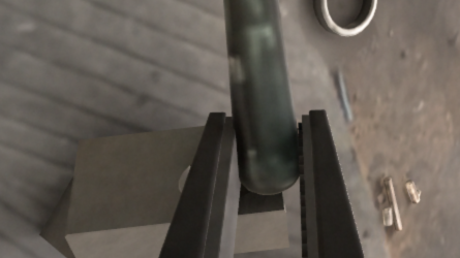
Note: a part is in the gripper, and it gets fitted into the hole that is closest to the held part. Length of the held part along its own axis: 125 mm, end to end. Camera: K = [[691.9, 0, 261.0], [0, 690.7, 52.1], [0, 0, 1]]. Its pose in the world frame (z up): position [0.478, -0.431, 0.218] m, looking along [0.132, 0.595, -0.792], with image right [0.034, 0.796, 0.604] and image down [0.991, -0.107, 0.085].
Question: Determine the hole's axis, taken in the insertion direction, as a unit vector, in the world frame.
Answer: [0.81, 0.40, -0.44]
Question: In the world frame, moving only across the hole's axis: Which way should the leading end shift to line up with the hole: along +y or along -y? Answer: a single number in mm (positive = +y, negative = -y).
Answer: -8.4
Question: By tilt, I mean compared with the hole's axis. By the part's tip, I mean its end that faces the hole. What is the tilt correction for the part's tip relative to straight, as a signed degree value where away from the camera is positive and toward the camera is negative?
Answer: +20°
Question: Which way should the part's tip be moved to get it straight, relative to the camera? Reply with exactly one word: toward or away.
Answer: away
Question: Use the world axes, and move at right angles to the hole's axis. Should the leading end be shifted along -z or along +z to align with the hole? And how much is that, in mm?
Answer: -z, 13.6 mm
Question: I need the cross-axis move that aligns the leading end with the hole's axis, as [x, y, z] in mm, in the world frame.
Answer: [-3.2, -8.4, -13.6]
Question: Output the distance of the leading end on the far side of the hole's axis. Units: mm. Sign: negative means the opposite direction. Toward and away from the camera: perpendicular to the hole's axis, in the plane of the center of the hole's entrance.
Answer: -8.4
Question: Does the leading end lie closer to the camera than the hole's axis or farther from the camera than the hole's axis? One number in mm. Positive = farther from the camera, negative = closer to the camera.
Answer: -8.4
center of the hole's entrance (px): (219, 177)
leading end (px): (272, 190)
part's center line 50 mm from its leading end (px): (248, 20)
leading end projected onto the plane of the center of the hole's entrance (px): (272, 193)
